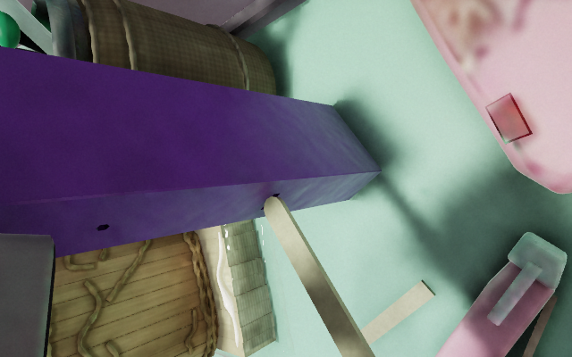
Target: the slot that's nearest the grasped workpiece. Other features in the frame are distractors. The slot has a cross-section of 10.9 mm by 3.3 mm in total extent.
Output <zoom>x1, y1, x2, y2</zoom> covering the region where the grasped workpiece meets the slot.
<zoom>200, 170, 340, 310</zoom>
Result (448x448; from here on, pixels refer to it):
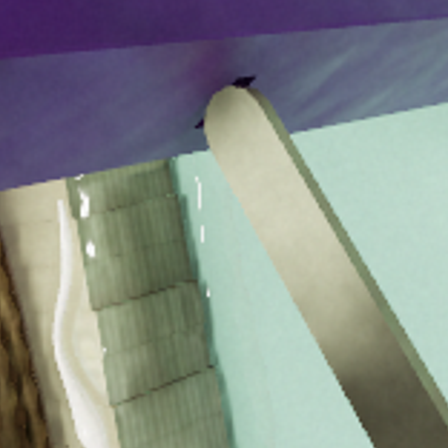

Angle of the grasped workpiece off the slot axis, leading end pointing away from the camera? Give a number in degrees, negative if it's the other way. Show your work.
If it were straight, the grasped workpiece would be seen about 68° from end-on
It's seen about 68° from end-on
Its back end leans 68 - 68 = 0°
=> 0

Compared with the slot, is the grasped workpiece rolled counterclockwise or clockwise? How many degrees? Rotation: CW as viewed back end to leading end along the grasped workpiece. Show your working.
Across its leading end, its midline runs from (205, 108) to (236, 76)
Matched to the slot, that would run from (207, 108) to (234, 76)
So it's rolled about 5° clockwise
=> 5° clockwise

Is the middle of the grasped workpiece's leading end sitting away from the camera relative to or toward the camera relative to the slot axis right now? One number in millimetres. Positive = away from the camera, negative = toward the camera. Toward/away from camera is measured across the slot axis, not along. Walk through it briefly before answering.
Leading end at (220, 92), slot at (224, 102)
Gap along the axis ≈ 0.6 mm
Pushed straight in, it lands at (218, 88)
Its miss has a component of 15.4 px toward the camera
Scale that way ≈ 3.08 px/mm
Offset = 15.4 / 3.08 = 5.0 mm
=> -5.0
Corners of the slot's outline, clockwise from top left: (237, 78), (257, 75), (213, 125), (193, 128)
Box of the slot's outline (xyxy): [193, 75, 257, 128]
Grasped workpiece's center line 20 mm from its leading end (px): (304, 239)
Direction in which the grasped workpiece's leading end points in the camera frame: [-0.48, -0.78, 0.40]
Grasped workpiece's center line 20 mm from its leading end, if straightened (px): (302, 239)
